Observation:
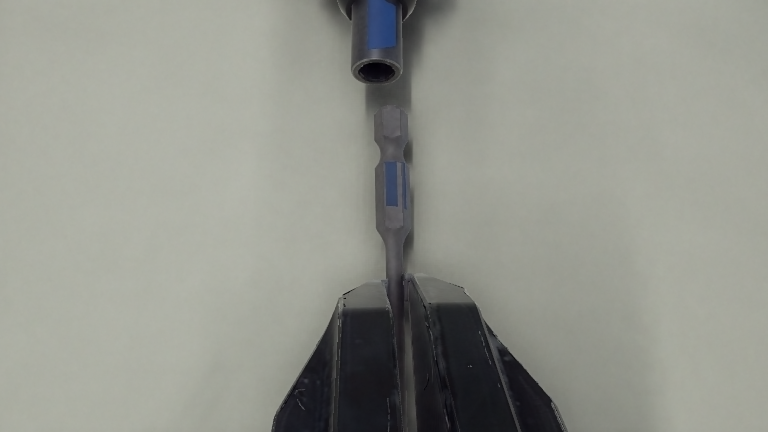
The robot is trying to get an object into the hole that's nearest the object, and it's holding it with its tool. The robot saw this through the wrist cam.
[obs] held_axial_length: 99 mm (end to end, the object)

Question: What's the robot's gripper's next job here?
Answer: Tilt the object's back end 4° toward the viewer, pivoting on its leading end. Move the object 2.8 mm to the left and 7.0 mm toward the viewer. Then guide it straight in.

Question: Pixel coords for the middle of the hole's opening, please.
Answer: (376, 72)

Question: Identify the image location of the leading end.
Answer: (390, 110)

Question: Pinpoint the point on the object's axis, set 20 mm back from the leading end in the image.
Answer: (392, 202)

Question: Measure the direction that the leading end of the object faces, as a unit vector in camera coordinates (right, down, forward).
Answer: [-0.02, -0.98, 0.21]

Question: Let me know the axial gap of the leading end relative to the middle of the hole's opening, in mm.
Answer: 4.6

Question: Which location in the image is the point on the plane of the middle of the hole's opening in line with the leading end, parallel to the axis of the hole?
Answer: (390, 90)
